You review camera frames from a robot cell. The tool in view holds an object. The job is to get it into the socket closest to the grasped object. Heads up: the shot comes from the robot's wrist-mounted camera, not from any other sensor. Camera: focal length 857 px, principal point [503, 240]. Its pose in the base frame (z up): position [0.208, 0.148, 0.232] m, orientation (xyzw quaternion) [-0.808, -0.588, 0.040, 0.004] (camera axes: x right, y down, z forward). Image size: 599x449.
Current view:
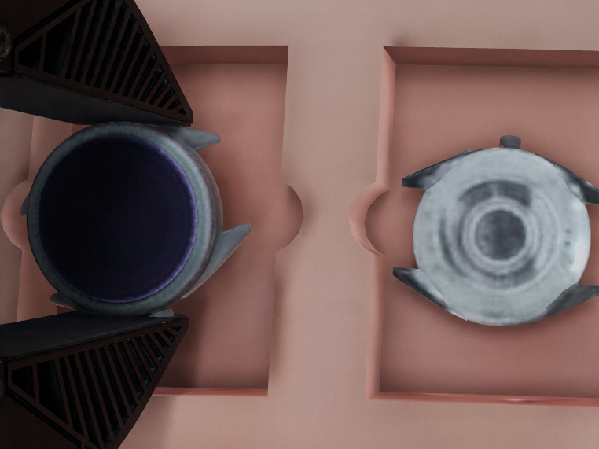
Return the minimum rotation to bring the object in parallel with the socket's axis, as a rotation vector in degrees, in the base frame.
[-2, -3, 0]
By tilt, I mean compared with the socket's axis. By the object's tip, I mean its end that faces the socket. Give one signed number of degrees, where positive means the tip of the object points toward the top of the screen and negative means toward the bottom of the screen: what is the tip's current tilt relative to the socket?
4
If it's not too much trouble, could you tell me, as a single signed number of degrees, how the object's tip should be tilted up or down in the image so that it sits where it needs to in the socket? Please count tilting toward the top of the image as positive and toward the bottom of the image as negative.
-4°
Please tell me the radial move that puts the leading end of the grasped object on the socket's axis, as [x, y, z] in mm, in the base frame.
[-0.2, 1.0, 0.0]
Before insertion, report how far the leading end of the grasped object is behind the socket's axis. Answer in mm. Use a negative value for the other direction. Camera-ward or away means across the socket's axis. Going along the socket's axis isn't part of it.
1
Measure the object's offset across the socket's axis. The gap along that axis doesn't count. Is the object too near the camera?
No
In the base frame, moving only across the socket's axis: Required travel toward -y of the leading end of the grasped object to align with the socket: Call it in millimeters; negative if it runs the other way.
-1
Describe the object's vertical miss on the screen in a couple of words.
Too far down
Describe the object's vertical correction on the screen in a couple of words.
Move it up
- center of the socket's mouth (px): [151, 218]
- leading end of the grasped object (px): [140, 219]
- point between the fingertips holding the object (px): [136, 219]
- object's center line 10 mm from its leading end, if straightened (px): [117, 216]
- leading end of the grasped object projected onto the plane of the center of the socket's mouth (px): [147, 220]
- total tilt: 4 degrees
